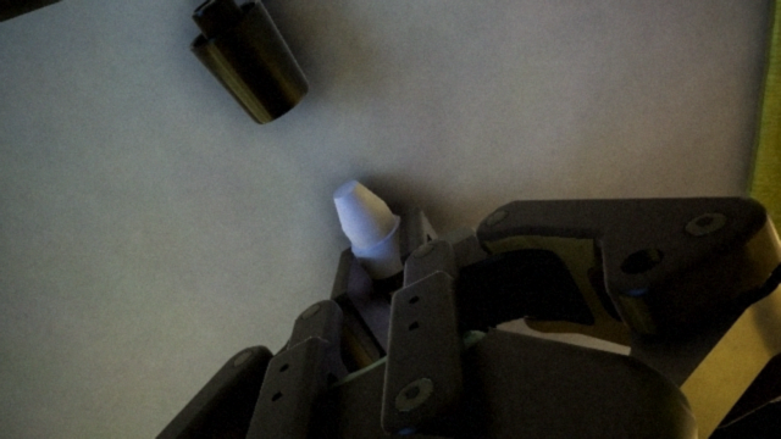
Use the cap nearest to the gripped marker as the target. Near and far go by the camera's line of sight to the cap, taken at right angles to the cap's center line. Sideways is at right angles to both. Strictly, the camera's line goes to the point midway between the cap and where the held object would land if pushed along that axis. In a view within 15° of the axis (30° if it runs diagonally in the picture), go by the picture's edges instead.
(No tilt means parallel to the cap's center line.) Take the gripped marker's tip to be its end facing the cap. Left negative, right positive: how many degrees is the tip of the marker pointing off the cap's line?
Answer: 2°

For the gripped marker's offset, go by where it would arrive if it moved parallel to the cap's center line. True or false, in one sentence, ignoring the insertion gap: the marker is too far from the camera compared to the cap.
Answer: True, it is too far from the camera.

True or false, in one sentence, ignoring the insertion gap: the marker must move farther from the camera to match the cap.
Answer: False, it must not move farther from the camera.

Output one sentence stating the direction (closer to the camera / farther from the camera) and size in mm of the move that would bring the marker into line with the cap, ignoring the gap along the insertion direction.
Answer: Move it 3.2 mm closer to the camera.

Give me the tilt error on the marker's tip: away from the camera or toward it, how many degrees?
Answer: Away from the camera, 6°

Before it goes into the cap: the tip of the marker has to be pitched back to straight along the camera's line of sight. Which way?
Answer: Toward the lens
